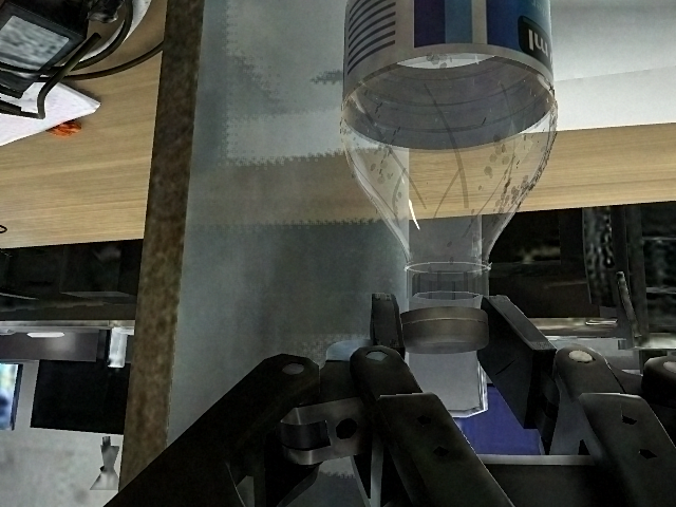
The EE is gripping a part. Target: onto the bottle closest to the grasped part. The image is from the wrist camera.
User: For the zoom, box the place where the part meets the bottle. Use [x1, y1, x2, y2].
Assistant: [400, 250, 540, 390]
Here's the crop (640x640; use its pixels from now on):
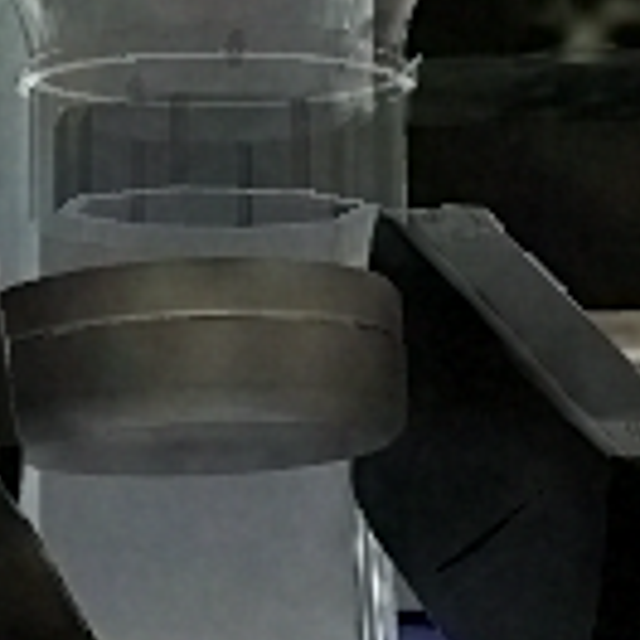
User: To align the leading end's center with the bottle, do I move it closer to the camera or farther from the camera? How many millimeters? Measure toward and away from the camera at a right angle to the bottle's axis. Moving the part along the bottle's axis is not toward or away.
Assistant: Hard to tell from this view: probably between 1.0 mm closer and 9.0 mm farther. A closer look or another angle would help.
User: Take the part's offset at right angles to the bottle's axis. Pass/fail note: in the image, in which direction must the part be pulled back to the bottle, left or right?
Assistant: Right
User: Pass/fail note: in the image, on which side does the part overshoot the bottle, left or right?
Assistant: Left
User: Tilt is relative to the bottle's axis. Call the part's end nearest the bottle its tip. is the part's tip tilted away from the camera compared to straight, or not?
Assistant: yes
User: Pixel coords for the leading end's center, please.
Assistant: (185, 300)
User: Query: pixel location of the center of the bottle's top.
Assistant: (214, 210)
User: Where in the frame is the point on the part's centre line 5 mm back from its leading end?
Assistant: (191, 379)
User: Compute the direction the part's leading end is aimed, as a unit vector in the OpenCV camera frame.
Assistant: [-0.01, -0.95, 0.31]
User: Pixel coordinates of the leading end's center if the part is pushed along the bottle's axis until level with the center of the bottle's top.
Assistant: (184, 205)
